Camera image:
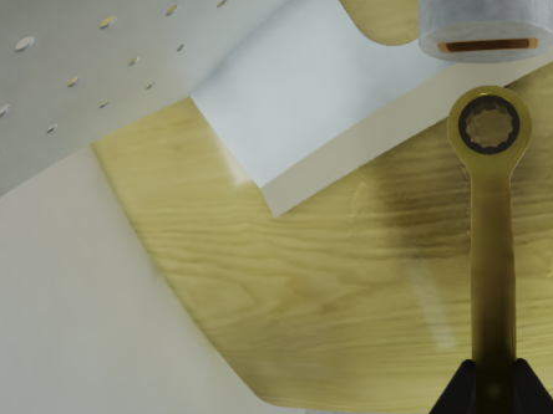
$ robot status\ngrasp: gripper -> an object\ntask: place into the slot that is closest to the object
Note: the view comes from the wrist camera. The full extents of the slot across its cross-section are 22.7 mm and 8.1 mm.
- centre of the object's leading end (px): (488, 88)
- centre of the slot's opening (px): (487, 45)
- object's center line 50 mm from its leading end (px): (492, 281)
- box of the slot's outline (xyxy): [444, 38, 530, 52]
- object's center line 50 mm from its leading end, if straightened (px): (494, 276)
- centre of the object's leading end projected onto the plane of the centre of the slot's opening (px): (487, 43)

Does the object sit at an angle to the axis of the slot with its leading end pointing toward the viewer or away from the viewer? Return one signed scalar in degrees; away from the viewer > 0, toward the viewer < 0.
+8

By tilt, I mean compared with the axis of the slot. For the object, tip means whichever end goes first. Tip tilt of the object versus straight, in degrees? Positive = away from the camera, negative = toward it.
+8°

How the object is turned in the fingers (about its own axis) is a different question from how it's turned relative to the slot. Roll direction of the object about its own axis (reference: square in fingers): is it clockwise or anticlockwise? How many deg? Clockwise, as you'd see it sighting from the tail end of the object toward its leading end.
anticlockwise, 3°

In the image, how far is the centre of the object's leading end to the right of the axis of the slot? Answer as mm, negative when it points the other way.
-0.2
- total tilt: 8°
